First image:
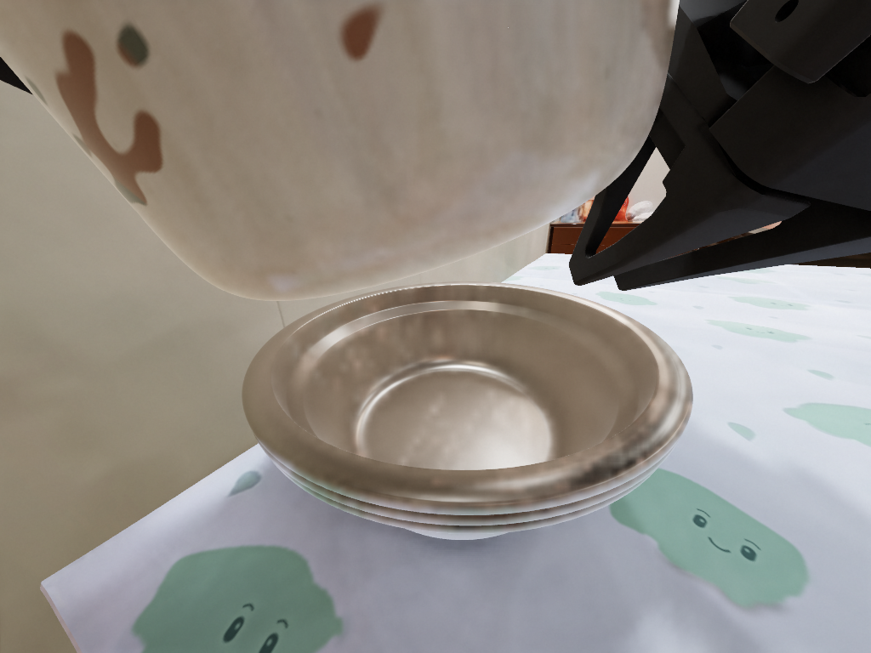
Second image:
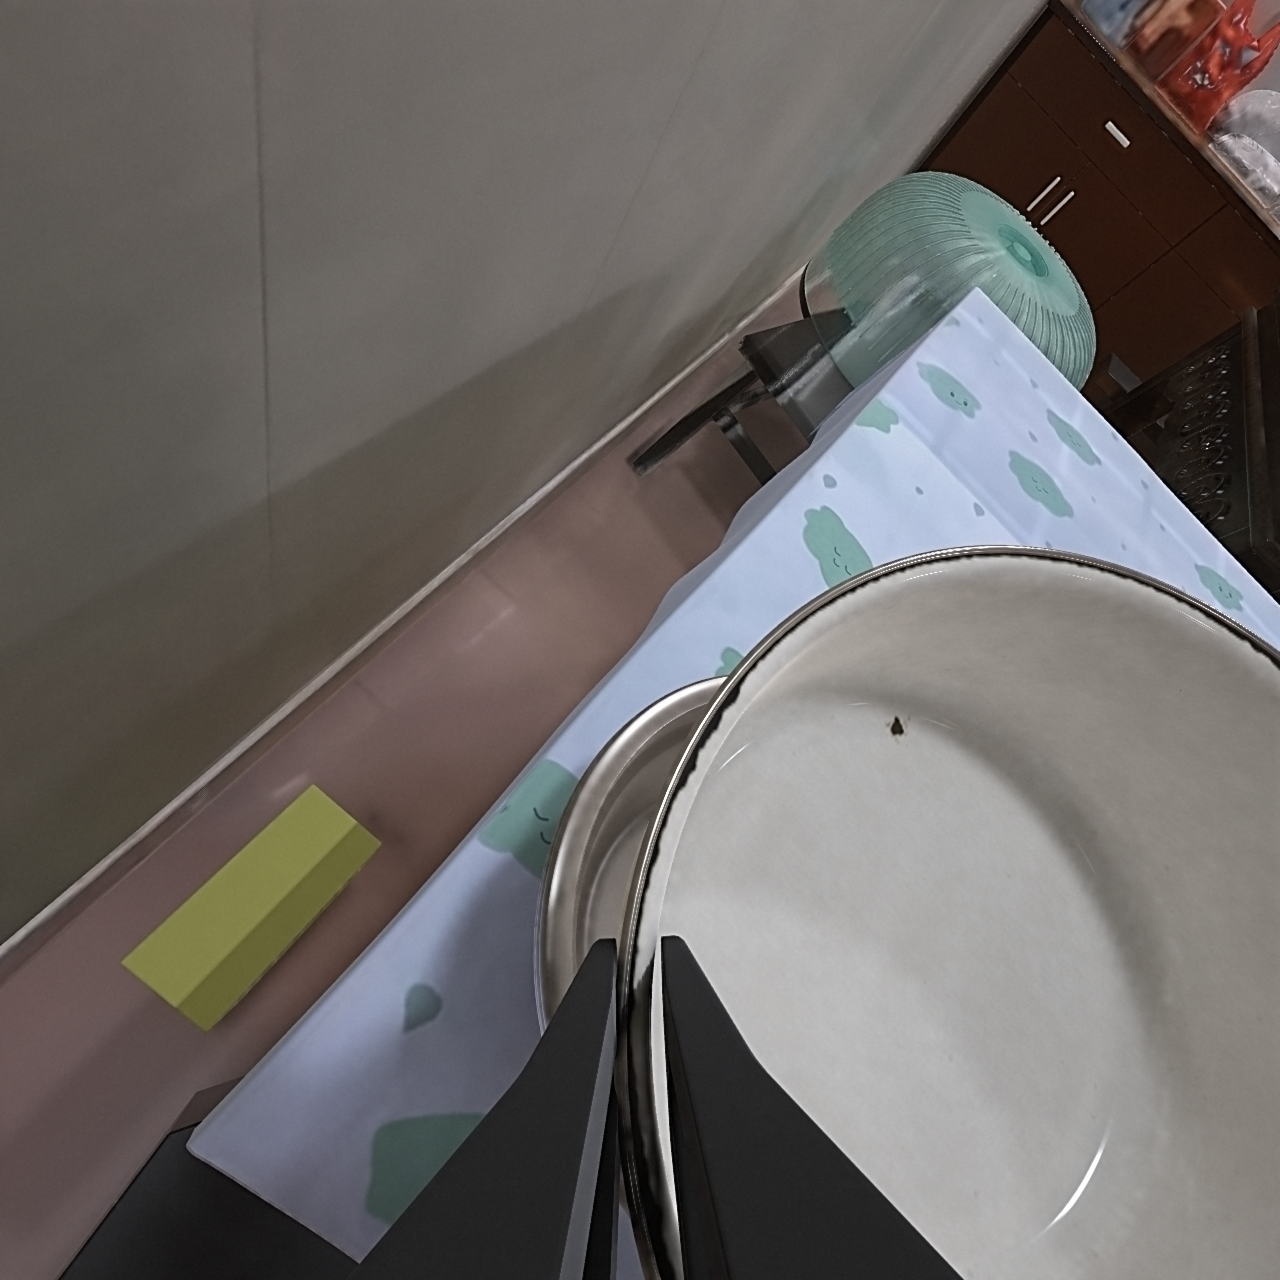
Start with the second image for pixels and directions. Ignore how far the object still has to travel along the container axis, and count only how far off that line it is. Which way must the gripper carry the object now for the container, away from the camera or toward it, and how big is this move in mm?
Away from the camera, 13.6 mm.

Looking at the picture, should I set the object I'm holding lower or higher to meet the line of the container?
higher

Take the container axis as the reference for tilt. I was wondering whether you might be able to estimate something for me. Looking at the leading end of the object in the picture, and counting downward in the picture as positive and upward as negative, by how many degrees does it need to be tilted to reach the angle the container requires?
+6°

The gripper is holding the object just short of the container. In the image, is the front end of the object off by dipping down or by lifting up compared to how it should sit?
up

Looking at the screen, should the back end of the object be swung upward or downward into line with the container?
upward

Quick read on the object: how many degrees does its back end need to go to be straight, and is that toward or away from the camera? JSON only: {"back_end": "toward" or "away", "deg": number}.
{"back_end": "away", "deg": 15}

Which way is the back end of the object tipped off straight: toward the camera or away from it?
The back end is tipped toward the camera.
